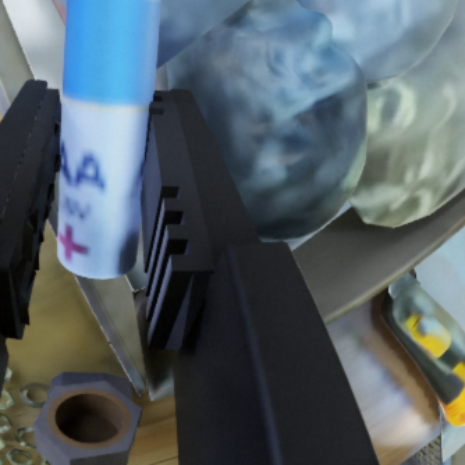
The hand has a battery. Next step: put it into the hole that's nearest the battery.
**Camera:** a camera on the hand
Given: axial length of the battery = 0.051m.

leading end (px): [96, 260]
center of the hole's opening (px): [89, 417]
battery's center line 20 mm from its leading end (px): [103, 164]
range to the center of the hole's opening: 11.8 cm

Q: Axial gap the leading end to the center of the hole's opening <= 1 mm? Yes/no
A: no
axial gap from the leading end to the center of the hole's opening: 54 mm
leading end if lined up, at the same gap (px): [98, 265]
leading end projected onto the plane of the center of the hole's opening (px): [87, 412]

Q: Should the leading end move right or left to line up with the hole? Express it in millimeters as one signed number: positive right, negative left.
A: 0

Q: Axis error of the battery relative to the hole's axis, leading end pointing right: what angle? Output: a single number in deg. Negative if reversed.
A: -1

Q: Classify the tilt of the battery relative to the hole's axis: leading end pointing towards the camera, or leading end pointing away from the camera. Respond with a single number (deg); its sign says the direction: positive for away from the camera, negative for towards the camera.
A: -1

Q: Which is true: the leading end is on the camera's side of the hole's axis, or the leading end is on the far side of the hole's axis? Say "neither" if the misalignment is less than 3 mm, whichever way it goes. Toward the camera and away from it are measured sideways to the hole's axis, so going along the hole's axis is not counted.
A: neither

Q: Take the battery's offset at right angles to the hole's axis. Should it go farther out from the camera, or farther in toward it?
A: Farther in toward the camera, 2 mm.
